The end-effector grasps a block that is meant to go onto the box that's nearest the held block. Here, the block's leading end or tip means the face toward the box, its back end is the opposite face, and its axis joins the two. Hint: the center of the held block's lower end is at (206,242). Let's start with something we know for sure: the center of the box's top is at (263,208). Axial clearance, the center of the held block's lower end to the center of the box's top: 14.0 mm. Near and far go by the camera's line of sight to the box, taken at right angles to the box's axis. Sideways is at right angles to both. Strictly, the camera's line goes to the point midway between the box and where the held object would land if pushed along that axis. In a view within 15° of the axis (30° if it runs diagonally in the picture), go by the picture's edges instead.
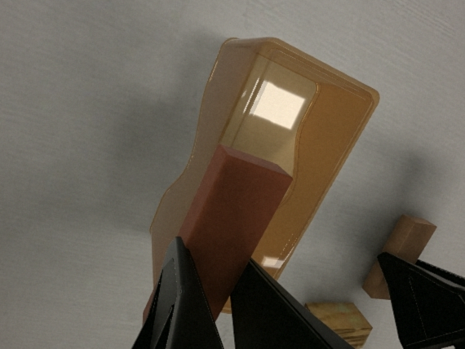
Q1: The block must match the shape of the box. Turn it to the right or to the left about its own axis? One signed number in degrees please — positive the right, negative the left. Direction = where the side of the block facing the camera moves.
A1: -1
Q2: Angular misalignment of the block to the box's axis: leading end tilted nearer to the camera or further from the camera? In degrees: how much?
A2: 2° nearer
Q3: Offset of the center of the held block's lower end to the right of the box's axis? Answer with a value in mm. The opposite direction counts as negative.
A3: -32
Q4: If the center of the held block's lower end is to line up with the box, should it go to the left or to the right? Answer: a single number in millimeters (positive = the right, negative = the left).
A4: 32
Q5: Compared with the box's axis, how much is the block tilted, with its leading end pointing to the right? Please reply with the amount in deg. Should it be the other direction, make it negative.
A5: -2
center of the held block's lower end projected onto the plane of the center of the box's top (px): (202,224)
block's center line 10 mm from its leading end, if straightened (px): (210,257)
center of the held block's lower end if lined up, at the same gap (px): (274,224)
